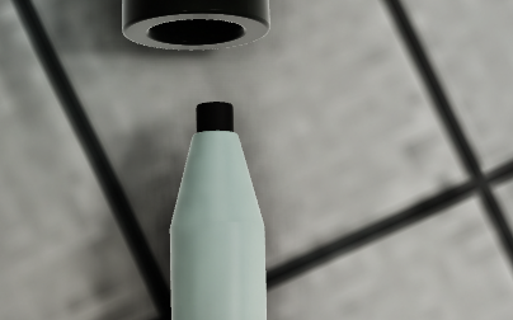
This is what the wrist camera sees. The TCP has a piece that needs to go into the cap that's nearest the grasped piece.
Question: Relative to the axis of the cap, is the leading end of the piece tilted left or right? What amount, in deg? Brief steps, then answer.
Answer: Leading end at (214, 105)
20 mm back along its center line: (218, 292)
If it were straight, that would be at (218, 292)
The difference has a component of 0.1 px left
At about 9.51 px/mm, that's 0.1 / 9.51 = 0.0 mm
Its tail end leans asin(0.0 / 20) = 0° that way
Answer: 0°
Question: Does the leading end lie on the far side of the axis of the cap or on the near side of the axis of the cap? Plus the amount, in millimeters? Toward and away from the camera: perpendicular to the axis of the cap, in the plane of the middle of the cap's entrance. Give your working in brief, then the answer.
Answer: Leading end at (214, 105), cap at (196, 32)
Gap along the axis ≈ 8.0 mm
Pushed straight in, it lands at (213, 32)
Its miss has a component of 0.2 px to the far side
Scale that way ≈ 2.4 px/mm
Offset = 0.2 / 2.4 = 0.1 mm
Answer: 0.1 mm to the far side
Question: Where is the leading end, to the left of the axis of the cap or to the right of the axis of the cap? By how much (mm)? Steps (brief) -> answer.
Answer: Leading end at (214, 105), cap at (196, 32)
Gap along the axis ≈ 8.0 mm
Pushed straight in, it lands at (213, 32)
Its miss has a component of 16.8 px right
Scale that way ≈ 9.33 px/mm
Offset = 16.8 / 9.33 = 1.8 mm
Answer: 1.8 mm right
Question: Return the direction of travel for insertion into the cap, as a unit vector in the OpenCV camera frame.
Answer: [-0.02, -0.99, 0.11]
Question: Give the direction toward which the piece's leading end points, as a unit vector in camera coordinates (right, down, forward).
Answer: [-0.02, -0.99, 0.11]
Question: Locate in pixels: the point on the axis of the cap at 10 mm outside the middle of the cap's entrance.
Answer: (198, 124)
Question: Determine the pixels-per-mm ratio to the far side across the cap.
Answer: 2.4
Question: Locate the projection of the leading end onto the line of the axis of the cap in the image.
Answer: (197, 105)
